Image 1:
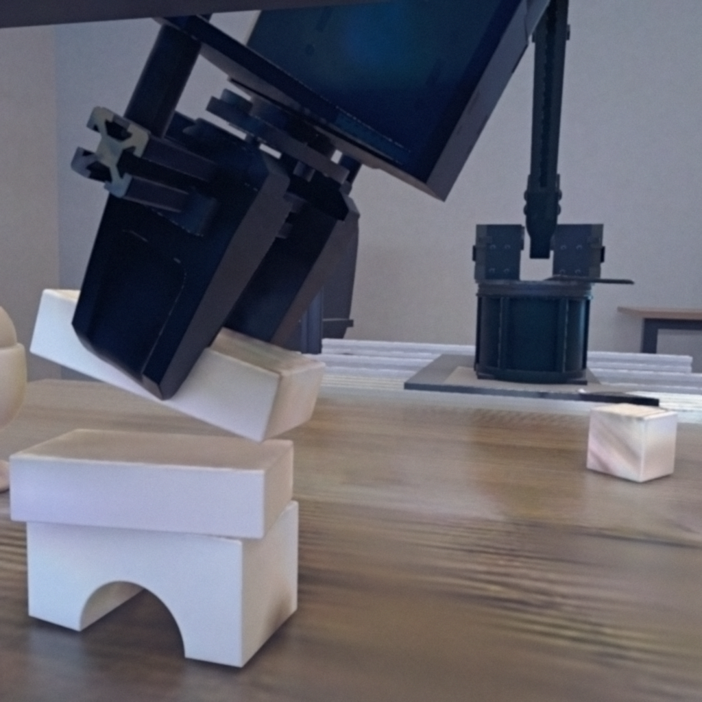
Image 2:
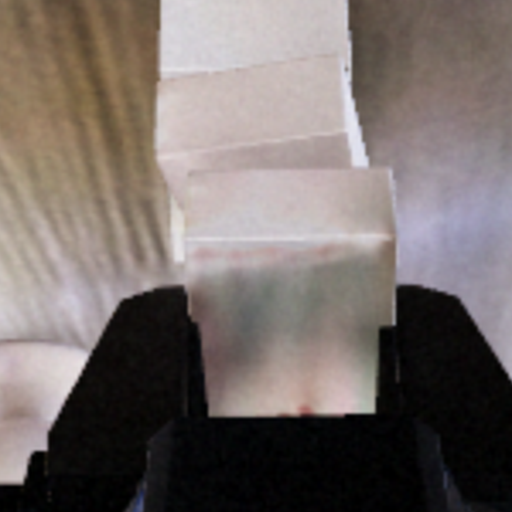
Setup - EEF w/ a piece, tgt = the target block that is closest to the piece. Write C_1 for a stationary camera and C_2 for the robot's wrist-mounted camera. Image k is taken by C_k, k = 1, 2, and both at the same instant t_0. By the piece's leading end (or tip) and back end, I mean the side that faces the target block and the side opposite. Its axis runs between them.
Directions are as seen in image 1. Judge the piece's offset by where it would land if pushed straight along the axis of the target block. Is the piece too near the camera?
Yes

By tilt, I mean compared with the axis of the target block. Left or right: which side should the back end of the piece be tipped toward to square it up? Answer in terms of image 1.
Left

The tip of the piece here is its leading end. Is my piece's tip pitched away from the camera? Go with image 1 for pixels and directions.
Yes.

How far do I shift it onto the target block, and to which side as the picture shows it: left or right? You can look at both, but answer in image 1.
3.4 mm to the left
